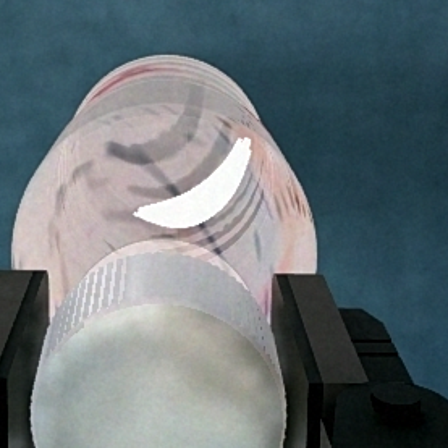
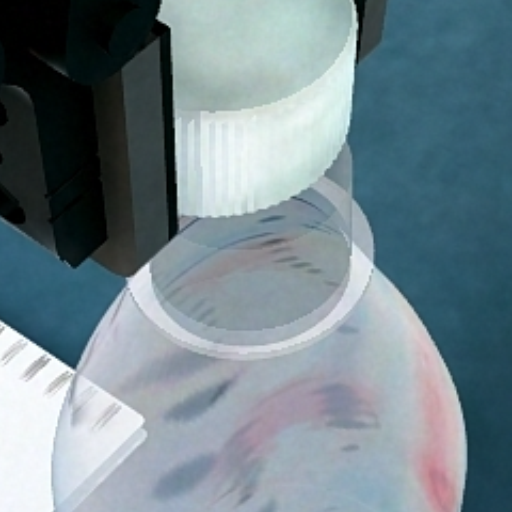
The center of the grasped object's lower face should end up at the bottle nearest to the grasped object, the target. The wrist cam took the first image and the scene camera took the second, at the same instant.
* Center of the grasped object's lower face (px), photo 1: (159, 362)
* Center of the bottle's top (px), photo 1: (162, 337)
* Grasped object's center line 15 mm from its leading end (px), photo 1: (158, 413)
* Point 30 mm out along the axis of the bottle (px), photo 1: (160, 411)
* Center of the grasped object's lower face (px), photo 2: (211, 109)
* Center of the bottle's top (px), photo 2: (250, 249)
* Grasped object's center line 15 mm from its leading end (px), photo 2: (210, 21)
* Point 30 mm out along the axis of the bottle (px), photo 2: (240, 89)
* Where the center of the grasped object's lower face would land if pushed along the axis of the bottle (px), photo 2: (222, 233)
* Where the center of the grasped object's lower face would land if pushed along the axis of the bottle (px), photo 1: (161, 309)
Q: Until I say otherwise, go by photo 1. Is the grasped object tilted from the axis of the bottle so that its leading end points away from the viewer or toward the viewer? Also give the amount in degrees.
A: Toward, 4°
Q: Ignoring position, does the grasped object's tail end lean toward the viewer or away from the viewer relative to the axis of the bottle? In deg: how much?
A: Away, 4°
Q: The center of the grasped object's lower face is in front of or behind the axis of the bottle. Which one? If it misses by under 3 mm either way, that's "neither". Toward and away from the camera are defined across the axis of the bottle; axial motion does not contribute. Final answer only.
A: In front
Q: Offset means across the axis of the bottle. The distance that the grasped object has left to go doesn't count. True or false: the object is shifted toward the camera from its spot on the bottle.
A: True
